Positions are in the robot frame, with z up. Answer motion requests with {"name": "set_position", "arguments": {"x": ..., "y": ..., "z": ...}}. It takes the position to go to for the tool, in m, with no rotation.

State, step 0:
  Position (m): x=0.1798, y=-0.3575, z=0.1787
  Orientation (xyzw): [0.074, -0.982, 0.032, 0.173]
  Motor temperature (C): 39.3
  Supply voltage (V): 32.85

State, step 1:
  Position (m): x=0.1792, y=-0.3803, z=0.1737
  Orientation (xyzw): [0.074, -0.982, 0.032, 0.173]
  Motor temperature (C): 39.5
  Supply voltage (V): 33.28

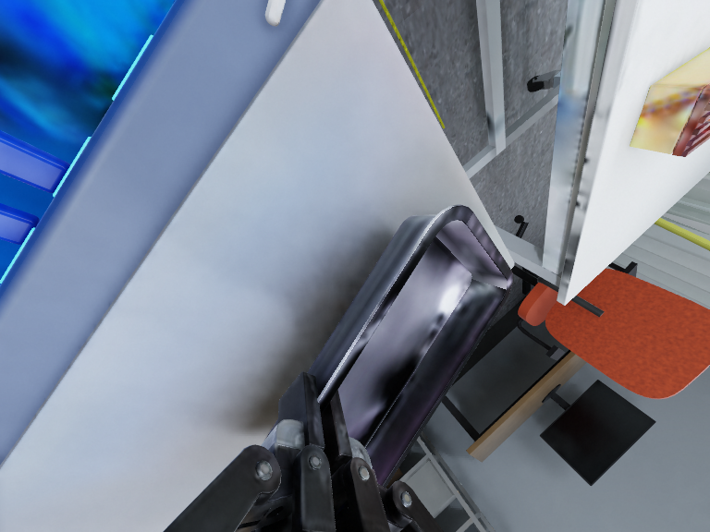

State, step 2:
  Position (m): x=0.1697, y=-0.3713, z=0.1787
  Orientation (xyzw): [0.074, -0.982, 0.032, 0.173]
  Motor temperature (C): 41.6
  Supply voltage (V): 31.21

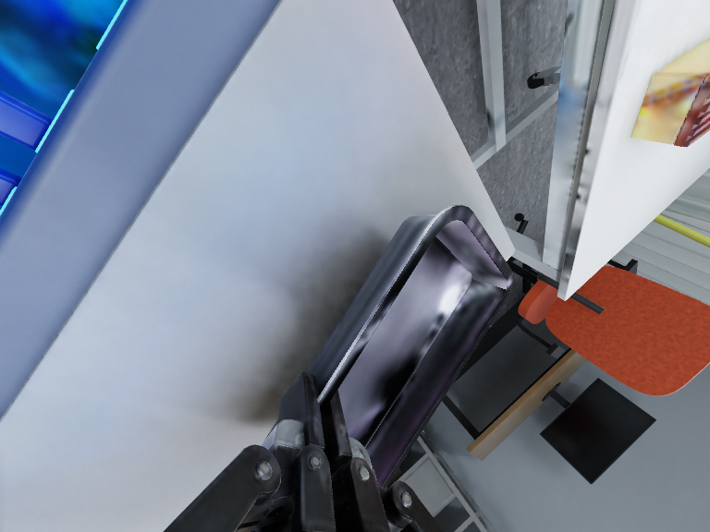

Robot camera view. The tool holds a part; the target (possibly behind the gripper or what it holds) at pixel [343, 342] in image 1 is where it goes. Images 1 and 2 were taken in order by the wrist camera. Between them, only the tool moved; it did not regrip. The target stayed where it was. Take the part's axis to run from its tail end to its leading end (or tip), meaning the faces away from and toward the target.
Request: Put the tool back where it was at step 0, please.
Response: {"name": "set_position", "arguments": {"x": 0.1798, "y": -0.3575, "z": 0.1787}}
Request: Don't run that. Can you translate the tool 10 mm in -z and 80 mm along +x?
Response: {"name": "set_position", "arguments": {"x": 0.2497, "y": -0.3713, "z": 0.1687}}
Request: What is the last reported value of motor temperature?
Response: 41.6 C
